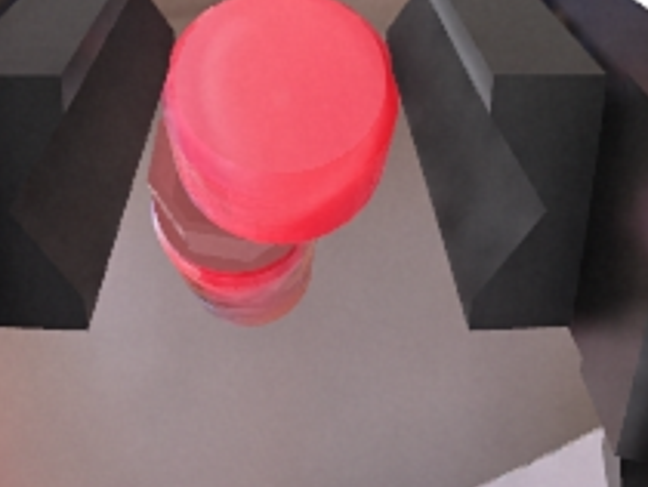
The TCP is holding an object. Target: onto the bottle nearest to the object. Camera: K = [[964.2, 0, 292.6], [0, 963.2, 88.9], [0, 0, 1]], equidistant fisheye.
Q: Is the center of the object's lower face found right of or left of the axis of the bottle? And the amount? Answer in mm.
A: Right, 7.7 mm

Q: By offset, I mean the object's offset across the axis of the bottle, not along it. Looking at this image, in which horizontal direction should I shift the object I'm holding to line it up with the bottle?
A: To the left.

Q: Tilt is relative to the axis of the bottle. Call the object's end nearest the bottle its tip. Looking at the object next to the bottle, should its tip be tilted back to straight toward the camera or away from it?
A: Its tip should be tilted back away from the camera.
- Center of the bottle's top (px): (227, 161)
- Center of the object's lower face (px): (280, 144)
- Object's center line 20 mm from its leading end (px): (280, 73)
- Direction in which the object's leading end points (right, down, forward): [-0.01, 0.47, 0.88]
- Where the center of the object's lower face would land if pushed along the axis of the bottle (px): (280, 161)
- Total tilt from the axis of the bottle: 7°
